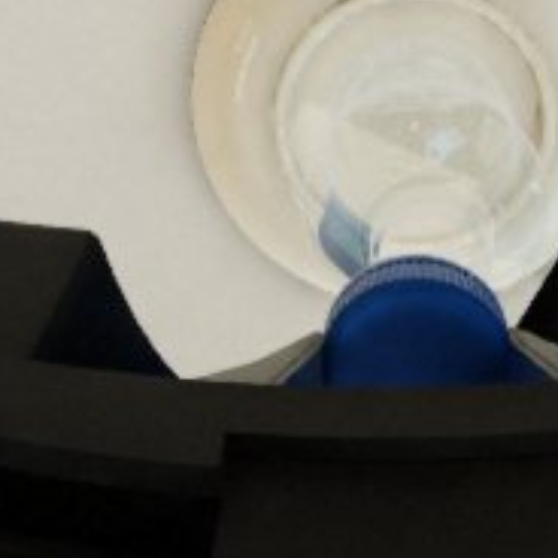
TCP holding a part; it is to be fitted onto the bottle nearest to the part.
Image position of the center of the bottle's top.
(431, 267)
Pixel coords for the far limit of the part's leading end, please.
(421, 415)
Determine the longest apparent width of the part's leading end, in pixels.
181 px
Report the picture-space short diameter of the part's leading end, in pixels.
161 px
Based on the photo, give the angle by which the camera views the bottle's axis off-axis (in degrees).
23°
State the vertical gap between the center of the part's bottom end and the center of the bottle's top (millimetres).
34.7 mm
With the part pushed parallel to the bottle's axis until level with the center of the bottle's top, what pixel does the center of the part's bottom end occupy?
(413, 264)
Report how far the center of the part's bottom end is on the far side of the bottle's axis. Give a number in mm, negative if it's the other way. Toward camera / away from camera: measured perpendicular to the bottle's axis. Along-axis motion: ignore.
-1.1
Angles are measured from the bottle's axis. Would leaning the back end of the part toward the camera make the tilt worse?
Yes
